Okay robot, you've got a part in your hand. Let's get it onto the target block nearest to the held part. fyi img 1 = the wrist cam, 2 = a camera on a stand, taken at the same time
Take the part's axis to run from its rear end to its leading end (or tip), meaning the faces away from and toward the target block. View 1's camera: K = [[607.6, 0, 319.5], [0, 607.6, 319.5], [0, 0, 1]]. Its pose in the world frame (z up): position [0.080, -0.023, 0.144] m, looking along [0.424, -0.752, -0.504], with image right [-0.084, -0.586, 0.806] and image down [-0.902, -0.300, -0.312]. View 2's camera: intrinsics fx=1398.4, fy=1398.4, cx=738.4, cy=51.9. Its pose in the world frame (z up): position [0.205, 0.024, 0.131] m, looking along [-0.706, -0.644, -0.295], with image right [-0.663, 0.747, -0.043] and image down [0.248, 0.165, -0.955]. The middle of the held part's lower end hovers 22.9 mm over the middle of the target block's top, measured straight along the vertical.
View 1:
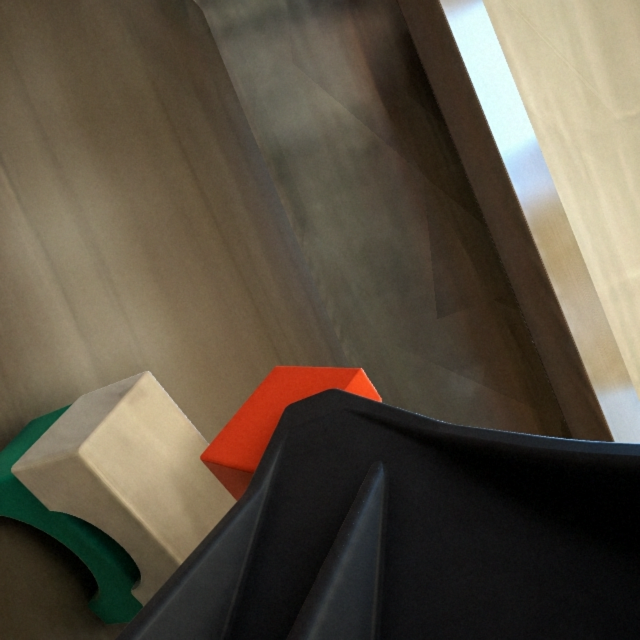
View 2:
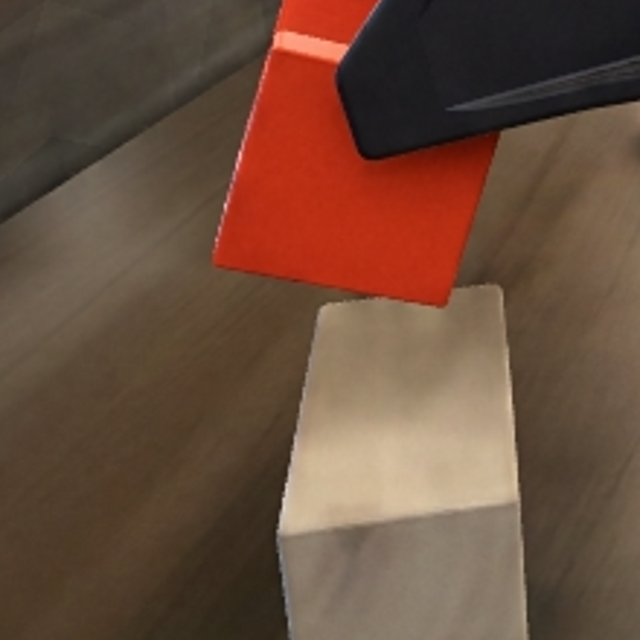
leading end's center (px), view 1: (306, 492)
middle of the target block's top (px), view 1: (195, 495)
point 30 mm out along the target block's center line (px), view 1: (289, 473)
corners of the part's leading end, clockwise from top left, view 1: (276, 363), (389, 519), (334, 615), (197, 458)
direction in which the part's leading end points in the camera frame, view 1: [-0.68, 0.06, 0.73]
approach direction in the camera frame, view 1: [-0.81, 0.31, 0.50]
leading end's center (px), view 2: (335, 208)
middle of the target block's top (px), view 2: (405, 387)
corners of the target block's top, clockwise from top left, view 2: (317, 302), (503, 279), (520, 496), (270, 534)
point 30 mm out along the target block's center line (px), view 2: (380, 191)
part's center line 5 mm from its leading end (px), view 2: (343, 176)
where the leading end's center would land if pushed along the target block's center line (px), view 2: (354, 349)
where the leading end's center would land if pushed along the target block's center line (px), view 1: (237, 507)
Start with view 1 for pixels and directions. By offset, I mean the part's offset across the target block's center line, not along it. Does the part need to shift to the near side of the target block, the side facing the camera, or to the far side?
near
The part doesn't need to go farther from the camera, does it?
No, it doesn't.
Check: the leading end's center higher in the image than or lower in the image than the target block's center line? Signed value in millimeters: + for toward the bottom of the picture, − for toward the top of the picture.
5
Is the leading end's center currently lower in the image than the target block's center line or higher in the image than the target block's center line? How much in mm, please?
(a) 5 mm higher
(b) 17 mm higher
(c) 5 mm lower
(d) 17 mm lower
c
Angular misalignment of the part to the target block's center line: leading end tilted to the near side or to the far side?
far side
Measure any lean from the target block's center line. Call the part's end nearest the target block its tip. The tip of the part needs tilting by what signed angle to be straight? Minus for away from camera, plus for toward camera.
+14°
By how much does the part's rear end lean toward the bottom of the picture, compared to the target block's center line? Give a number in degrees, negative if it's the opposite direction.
16
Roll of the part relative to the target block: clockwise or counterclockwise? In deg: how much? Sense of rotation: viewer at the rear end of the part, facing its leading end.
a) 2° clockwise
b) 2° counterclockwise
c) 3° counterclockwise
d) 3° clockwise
c
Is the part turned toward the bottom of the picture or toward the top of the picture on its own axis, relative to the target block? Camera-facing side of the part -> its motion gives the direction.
down
